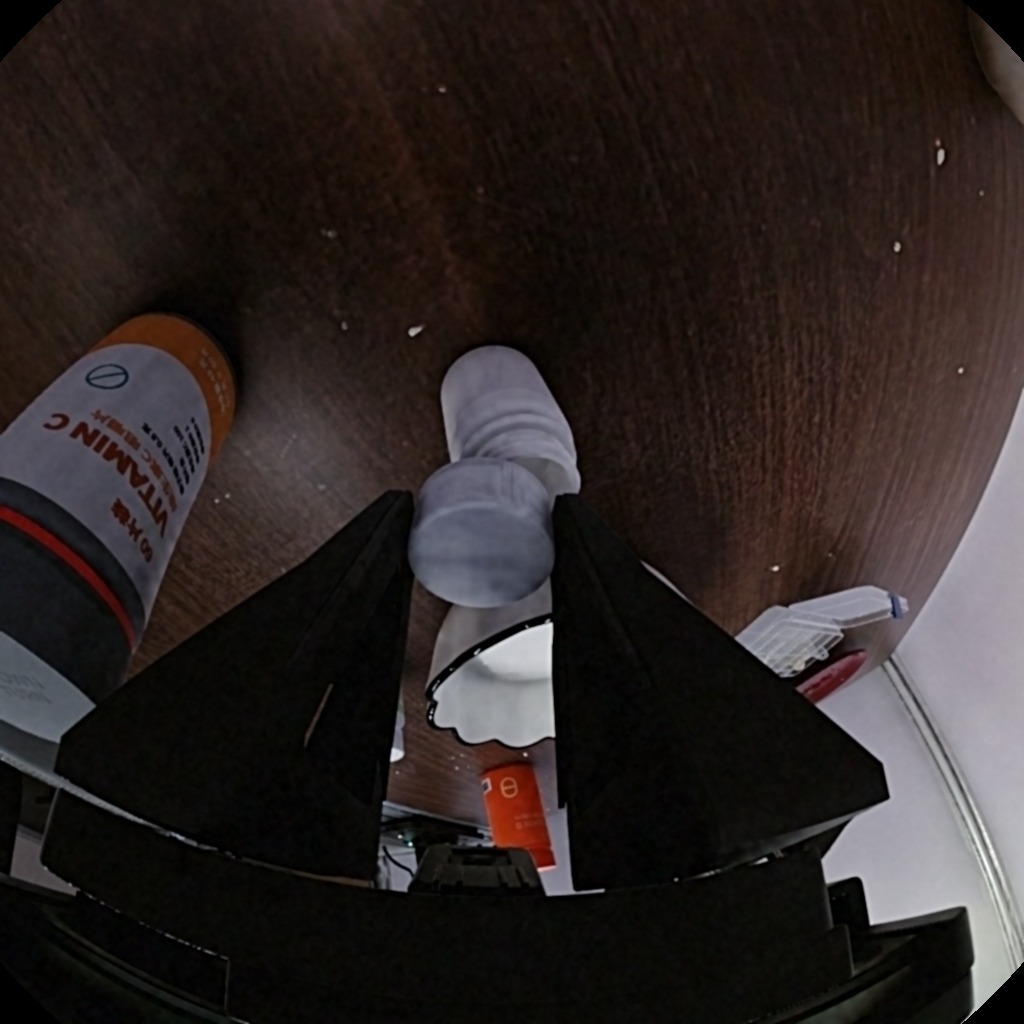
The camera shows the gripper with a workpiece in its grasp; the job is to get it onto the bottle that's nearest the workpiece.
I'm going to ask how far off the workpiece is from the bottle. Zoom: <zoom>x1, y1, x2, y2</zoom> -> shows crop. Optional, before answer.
<zoom>270, 350, 620, 700</zoom>
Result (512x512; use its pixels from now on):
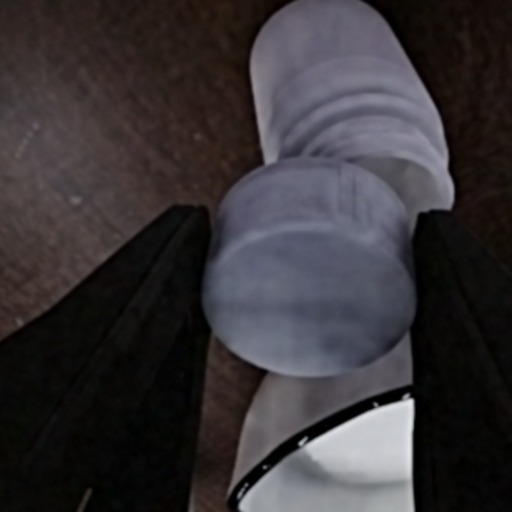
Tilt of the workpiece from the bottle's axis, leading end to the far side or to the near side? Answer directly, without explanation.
Far side
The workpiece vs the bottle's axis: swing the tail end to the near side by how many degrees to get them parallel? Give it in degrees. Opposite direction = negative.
-6
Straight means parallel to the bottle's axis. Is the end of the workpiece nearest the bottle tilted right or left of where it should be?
right
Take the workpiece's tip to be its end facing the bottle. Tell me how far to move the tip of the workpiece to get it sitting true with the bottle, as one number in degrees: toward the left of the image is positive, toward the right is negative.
9°
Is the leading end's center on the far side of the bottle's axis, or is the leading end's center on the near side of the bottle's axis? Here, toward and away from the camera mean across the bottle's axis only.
Near side
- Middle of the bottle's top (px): (377, 215)
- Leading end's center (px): (312, 239)
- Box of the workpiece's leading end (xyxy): [214, 155, 410, 310]
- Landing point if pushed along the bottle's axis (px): (307, 217)
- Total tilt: 11°
